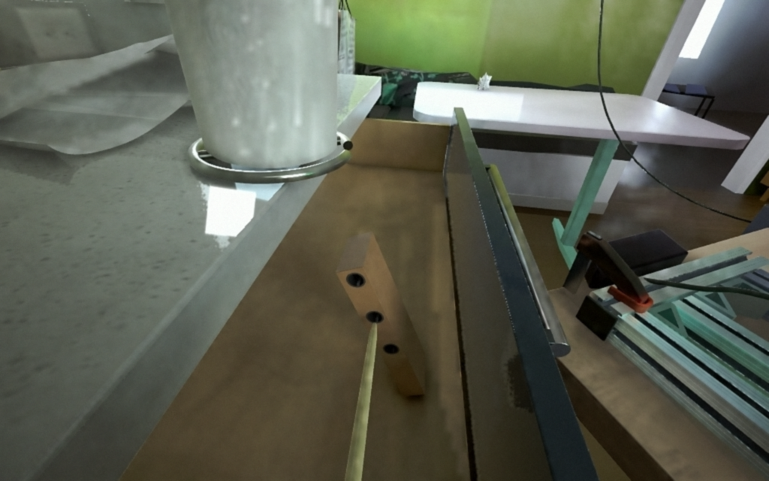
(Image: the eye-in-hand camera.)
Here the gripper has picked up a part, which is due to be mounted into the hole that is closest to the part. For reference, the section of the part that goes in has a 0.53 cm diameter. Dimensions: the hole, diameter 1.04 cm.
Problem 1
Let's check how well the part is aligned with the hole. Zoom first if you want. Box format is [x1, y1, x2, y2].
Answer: [340, 280, 440, 380]
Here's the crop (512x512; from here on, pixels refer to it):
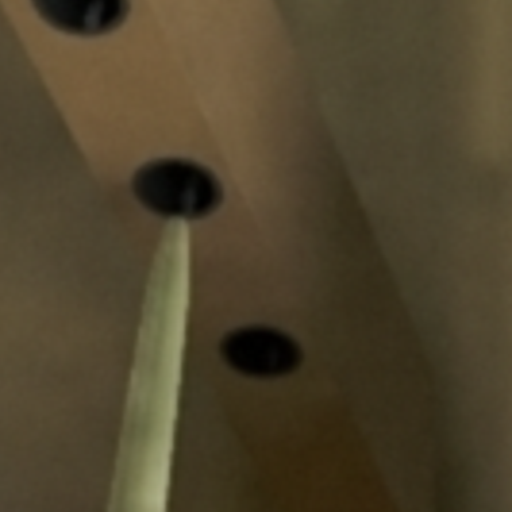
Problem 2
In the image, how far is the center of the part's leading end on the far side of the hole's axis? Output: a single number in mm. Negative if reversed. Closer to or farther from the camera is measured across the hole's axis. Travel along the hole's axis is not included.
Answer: -2.5
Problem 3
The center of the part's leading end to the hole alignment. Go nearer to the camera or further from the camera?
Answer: further
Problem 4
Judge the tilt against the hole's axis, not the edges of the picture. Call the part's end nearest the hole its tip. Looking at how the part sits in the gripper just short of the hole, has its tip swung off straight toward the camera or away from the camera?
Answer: Its tip has swung 18° away from the camera.
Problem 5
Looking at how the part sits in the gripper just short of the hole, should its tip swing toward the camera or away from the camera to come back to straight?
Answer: Its tip should swing 18° toward the camera.
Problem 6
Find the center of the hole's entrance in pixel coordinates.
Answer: [177, 189]
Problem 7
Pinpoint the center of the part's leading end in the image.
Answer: [177, 222]
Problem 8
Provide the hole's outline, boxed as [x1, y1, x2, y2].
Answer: [140, 163, 214, 214]
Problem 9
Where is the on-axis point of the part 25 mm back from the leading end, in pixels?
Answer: [161, 330]
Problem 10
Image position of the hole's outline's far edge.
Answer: [173, 214]
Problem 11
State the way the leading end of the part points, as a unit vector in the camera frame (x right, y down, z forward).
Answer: [0.05, -0.29, 0.96]
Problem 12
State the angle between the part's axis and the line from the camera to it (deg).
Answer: 31°
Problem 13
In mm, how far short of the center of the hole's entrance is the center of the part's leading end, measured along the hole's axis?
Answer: 8.0 mm
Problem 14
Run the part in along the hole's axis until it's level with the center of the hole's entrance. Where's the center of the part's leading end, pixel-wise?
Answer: [184, 178]
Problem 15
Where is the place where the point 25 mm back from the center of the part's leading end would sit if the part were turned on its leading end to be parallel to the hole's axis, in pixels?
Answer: [150, 376]
